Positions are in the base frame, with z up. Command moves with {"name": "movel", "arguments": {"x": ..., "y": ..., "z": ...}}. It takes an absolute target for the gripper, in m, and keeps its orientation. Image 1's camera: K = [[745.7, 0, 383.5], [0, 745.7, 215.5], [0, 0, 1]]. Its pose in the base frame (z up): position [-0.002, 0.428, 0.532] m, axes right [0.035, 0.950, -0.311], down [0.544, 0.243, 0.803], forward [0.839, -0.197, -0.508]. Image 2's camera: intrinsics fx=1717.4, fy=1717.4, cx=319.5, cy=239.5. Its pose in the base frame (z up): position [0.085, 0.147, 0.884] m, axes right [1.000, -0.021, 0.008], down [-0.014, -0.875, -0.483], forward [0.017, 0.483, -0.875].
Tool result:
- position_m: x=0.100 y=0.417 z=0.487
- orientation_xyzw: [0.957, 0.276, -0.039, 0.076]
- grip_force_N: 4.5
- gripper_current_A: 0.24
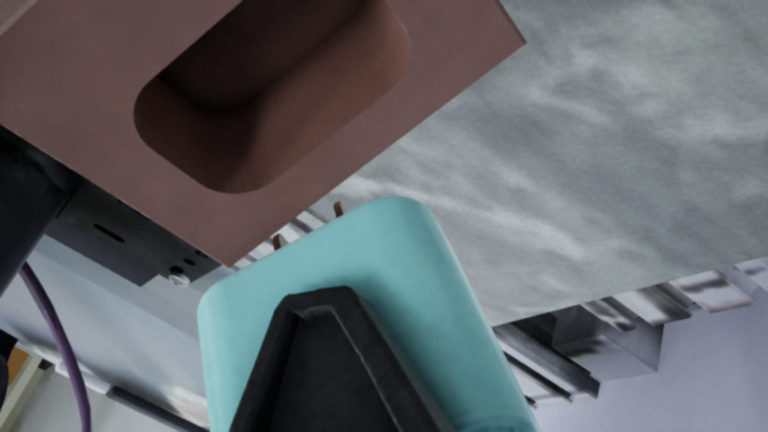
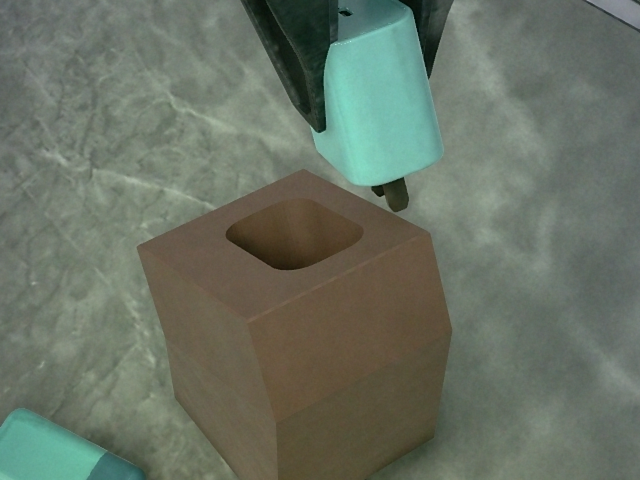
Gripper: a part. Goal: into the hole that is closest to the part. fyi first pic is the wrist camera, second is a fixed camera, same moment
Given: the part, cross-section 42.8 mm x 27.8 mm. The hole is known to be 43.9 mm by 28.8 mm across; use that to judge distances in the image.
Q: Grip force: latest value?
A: 4.5 N

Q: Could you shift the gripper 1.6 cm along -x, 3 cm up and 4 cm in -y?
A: {"name": "movel", "arguments": {"x": 0.084, "y": 0.377, "z": 0.517}}
